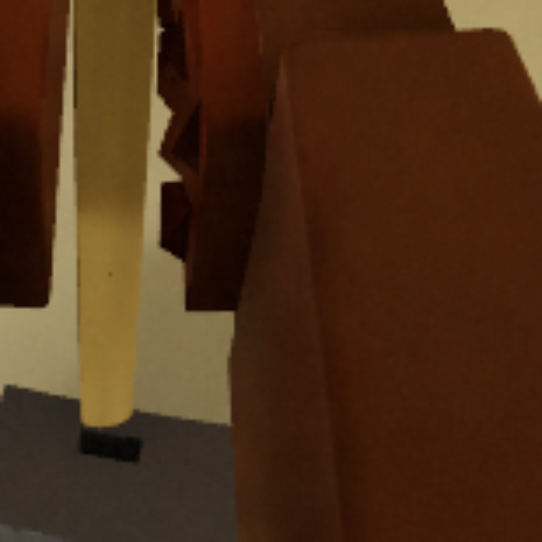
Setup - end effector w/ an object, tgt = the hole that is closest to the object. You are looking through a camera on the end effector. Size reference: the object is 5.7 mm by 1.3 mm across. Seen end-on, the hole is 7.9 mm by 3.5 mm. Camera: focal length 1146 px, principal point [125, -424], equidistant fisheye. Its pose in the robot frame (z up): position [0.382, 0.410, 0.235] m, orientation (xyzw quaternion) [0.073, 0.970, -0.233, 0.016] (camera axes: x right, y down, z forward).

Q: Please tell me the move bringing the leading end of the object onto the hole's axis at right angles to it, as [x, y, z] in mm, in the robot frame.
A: [-0.5, 0.2, 0.0]
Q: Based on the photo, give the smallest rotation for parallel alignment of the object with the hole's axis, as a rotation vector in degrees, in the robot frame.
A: [-8, 1, -1]
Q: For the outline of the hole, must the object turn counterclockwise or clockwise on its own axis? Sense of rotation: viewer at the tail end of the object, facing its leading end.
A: clockwise
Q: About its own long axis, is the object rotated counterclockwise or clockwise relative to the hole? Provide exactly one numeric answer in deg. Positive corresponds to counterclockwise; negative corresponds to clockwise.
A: 21.2
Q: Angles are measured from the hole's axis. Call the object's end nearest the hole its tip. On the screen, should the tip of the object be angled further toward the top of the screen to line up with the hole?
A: Yes
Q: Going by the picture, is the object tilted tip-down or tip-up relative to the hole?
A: tip-down
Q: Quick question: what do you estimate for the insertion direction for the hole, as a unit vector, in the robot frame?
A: [0.15, 0.49, -0.86]
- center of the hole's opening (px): [109, 445]
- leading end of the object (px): [105, 421]
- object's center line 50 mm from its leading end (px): [110, 201]
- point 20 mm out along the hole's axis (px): [111, 406]
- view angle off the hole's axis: 13.8°
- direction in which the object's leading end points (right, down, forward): [-0.02, 0.91, 0.42]
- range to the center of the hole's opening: 15.7 cm
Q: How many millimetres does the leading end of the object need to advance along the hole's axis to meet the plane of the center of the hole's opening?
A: Can't tell exactly when looking along the axis: about 8 to 25 mm. A side view would settle it.
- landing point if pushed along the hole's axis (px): [104, 444]
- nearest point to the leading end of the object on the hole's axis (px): [110, 423]
